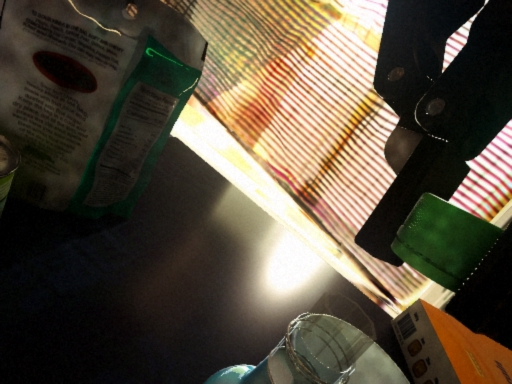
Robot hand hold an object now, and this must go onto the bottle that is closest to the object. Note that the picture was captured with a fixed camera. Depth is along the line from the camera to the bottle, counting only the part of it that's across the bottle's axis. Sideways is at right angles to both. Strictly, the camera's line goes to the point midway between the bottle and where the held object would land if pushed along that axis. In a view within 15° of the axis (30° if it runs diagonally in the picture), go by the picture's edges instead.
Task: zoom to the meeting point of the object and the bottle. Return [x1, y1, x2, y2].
[222, 94, 512, 384]
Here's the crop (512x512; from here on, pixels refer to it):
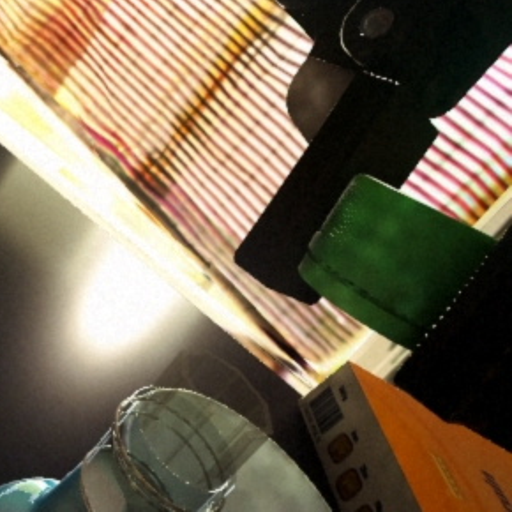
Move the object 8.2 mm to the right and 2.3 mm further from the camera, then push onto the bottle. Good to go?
No. That move goes the wrong way. Swing the object's rear end 9 deg to the right and 4 deg nearer to the camera, pivoting on its lower end. Shift the object 8.2 mm to the left and 2.3 mm further from the camera. Then guide it straight on.
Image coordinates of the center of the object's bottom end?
(371, 312)
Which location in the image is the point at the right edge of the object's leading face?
(454, 362)
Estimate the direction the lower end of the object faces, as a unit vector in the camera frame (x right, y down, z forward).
[-0.43, 0.87, 0.22]
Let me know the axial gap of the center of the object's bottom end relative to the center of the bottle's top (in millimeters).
29.0
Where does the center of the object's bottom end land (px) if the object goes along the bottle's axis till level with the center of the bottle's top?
(258, 430)
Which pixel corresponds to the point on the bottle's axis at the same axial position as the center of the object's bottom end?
(329, 274)
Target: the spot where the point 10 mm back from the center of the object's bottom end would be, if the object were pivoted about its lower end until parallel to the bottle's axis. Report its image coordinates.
(416, 265)
